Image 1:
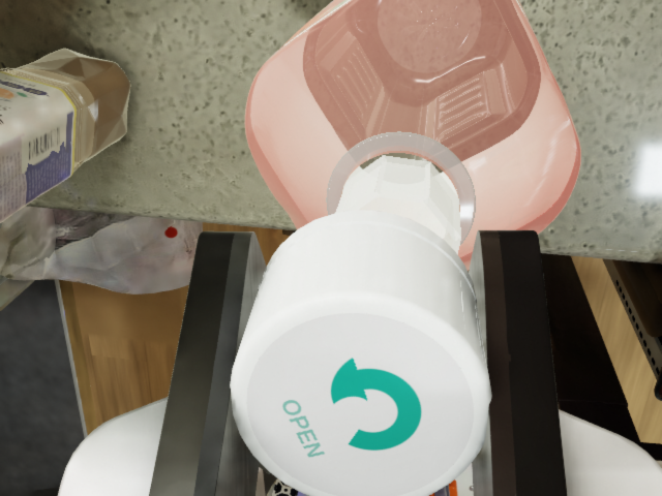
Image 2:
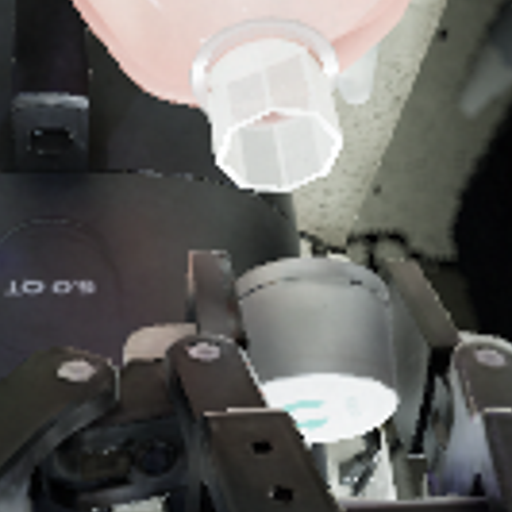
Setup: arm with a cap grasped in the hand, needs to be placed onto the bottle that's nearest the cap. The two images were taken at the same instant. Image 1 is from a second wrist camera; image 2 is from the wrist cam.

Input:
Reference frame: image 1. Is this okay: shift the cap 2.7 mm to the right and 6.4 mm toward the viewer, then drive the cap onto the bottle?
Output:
No. That move goes the wrong way. Tilt the cap's tail end 3 deg to the left and 2 deg away from the viewer, pivoting on its leading end. Shift the cap 2.7 mm to the right and 6.4 mm away from the viewer. Then slide it straight on.
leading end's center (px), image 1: (366, 310)
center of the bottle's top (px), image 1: (393, 251)
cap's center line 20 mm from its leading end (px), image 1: (359, 396)
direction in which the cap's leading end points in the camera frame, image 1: [0.09, -0.42, 0.90]
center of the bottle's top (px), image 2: (279, 151)
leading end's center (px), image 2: (305, 301)
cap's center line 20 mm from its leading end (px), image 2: (313, 397)
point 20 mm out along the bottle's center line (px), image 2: (293, 228)
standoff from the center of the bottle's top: 32.2 mm
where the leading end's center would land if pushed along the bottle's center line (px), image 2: (282, 173)
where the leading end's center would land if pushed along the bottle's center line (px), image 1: (384, 219)

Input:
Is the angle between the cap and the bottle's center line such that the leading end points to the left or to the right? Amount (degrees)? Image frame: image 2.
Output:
right, 4 deg

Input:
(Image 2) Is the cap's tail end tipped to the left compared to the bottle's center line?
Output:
yes
